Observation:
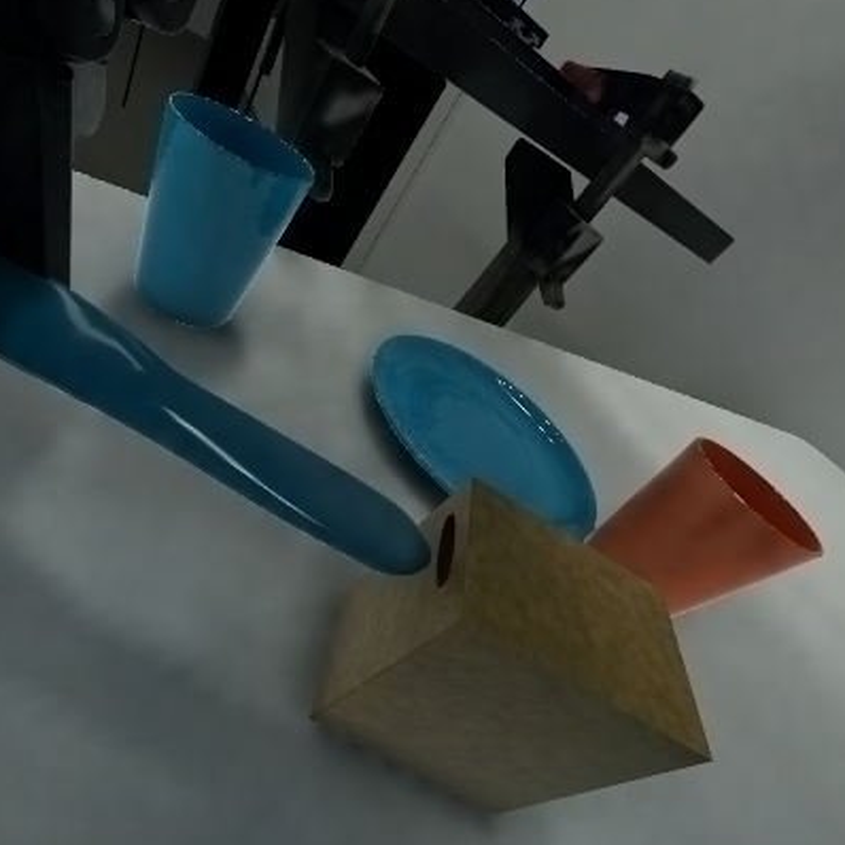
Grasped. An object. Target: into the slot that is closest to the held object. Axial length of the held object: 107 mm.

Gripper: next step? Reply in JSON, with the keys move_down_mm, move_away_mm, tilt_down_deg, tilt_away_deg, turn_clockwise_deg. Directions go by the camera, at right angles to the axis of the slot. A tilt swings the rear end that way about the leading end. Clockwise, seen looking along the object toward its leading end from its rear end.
{"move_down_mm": -2.8, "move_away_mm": 1.1, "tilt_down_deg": 0, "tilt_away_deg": 0, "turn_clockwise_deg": 0}
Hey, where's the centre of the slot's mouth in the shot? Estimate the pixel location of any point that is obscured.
(446, 548)
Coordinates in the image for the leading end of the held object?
(427, 559)
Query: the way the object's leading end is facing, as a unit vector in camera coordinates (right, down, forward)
[0.84, 0.52, 0.11]
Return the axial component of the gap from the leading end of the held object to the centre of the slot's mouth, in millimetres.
2.4
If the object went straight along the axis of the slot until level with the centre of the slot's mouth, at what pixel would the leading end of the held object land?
(440, 566)
